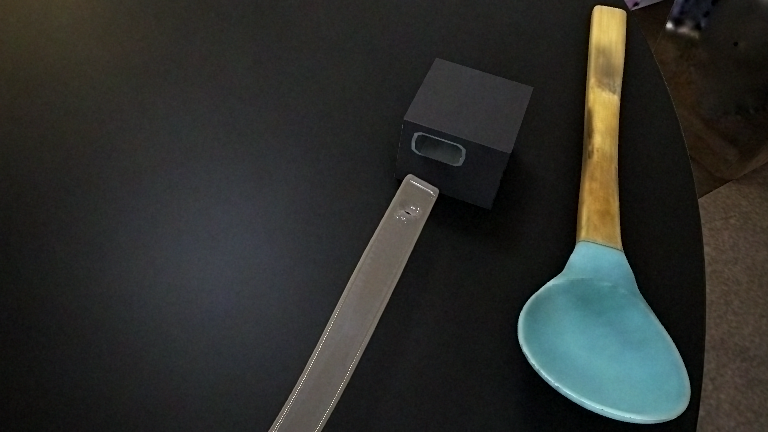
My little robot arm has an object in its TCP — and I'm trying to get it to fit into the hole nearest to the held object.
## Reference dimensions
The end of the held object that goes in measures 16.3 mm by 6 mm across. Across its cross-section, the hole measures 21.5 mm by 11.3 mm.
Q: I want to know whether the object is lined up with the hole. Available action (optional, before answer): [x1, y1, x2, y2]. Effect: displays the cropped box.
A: [330, 100, 550, 320]
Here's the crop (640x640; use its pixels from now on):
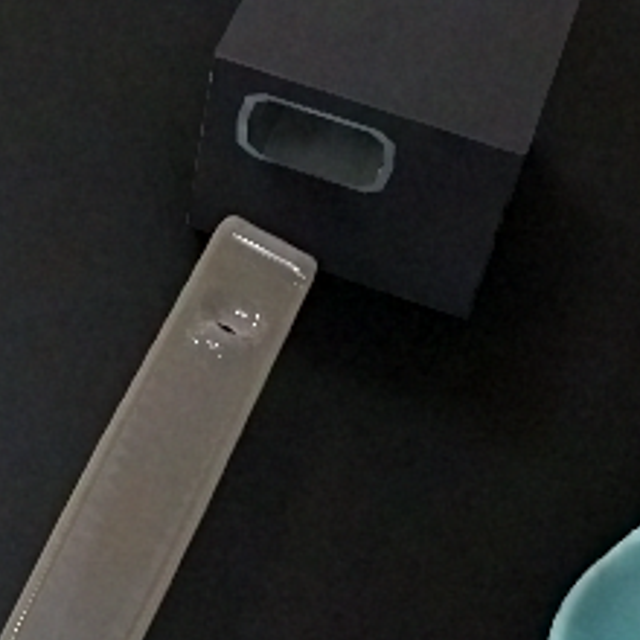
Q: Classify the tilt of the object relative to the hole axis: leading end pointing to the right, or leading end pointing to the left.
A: Right
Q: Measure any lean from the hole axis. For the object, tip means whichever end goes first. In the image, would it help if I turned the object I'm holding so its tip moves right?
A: No
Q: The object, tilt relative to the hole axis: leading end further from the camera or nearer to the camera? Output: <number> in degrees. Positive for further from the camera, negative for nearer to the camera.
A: +6
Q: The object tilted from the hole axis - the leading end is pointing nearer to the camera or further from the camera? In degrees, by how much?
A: 6° further
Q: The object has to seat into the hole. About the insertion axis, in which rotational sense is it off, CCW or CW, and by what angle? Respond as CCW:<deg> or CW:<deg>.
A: CW:12
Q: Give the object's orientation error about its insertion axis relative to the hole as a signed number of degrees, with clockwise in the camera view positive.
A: 12°
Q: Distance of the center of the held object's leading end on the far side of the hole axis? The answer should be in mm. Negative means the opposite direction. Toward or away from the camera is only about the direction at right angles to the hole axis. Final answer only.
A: +6
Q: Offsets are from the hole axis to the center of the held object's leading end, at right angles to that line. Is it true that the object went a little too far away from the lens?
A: Yes
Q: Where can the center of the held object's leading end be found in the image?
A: (269,244)
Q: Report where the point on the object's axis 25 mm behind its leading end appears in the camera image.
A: (214,350)
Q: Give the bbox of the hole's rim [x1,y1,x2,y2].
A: [247, 100, 383, 185]
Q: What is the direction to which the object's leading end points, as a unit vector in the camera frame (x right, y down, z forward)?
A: [0.35, -0.62, 0.70]
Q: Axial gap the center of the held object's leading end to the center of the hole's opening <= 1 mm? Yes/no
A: No
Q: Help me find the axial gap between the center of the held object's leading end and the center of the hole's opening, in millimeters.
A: 17
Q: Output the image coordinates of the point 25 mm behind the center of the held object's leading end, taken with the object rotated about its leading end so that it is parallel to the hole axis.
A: (214,365)
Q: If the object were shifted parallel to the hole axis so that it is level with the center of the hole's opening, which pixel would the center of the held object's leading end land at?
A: (304,169)
